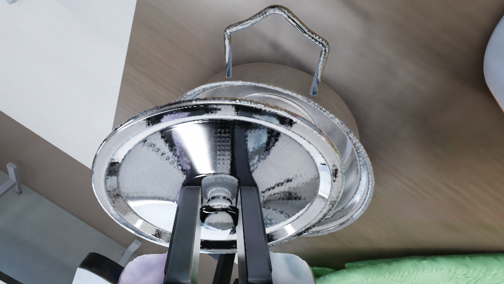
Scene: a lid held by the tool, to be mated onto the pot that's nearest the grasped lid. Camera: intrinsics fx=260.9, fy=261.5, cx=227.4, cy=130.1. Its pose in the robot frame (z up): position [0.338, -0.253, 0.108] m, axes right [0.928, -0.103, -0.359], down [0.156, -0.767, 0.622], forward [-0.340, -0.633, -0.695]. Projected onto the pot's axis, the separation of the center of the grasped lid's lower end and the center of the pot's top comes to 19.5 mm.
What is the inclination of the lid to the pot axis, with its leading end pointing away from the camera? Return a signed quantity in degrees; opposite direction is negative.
5

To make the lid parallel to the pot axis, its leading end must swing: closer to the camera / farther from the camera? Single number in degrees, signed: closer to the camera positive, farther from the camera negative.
5

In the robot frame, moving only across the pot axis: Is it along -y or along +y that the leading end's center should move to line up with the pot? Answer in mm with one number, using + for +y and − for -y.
-7

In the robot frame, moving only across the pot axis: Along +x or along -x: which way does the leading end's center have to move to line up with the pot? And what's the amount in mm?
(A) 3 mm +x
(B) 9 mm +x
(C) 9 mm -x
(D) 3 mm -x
B

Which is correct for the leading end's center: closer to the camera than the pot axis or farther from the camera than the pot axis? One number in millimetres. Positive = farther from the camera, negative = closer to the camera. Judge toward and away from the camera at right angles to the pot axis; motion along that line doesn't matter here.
-4

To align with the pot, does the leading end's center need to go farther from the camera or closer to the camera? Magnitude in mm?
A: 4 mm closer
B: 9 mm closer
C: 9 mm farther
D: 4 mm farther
D

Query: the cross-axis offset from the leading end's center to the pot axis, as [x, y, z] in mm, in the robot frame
[8.6, -7.4, 0.0]

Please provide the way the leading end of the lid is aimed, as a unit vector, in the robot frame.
[-0.37, 0.03, -0.93]

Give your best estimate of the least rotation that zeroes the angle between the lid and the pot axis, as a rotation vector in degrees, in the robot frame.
[-2, -22, 0]

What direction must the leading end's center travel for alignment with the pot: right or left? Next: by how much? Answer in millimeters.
right, 11 mm

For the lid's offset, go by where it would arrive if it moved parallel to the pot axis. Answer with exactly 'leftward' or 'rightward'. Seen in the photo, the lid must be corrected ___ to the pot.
rightward

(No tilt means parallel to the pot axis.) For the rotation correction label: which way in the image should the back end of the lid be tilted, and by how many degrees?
Left, 21°

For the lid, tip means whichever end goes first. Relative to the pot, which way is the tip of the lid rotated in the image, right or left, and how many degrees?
Left, 21 degrees

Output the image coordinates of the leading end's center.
(219, 193)

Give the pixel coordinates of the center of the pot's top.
(253, 174)

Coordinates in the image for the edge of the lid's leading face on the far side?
(204, 240)

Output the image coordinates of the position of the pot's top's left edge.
(160, 132)

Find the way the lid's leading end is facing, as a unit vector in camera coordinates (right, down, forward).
[-0.01, -0.66, 0.75]

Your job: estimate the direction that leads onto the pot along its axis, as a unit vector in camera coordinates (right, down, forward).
[0.36, -0.62, 0.70]
